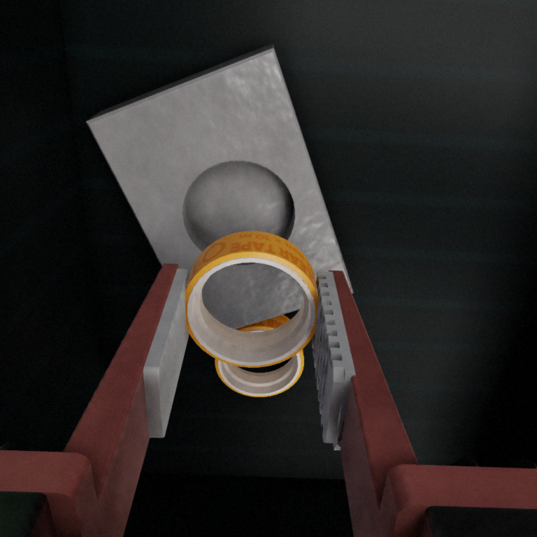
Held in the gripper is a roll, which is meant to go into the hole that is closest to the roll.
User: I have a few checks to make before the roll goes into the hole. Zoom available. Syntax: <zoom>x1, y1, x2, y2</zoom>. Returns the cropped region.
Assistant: <zoom>130, 120, 390, 380</zoom>
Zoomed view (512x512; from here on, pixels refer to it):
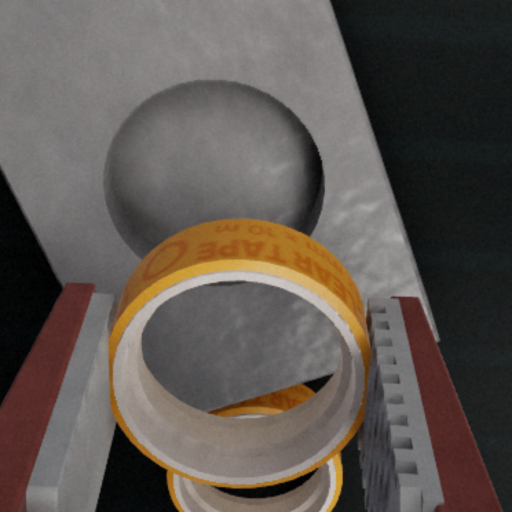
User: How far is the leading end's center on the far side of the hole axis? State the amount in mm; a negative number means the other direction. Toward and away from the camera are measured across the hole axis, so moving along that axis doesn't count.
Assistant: 8
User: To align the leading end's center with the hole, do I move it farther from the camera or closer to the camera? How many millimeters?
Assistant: 8 mm closer
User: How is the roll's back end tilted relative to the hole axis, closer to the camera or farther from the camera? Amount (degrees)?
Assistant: 0.1° closer
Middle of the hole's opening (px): (214, 188)
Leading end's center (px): (241, 330)
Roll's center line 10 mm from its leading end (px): (239, 369)
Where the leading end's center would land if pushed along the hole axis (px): (246, 236)
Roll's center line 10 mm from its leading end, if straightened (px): (240, 369)
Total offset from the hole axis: 10 mm
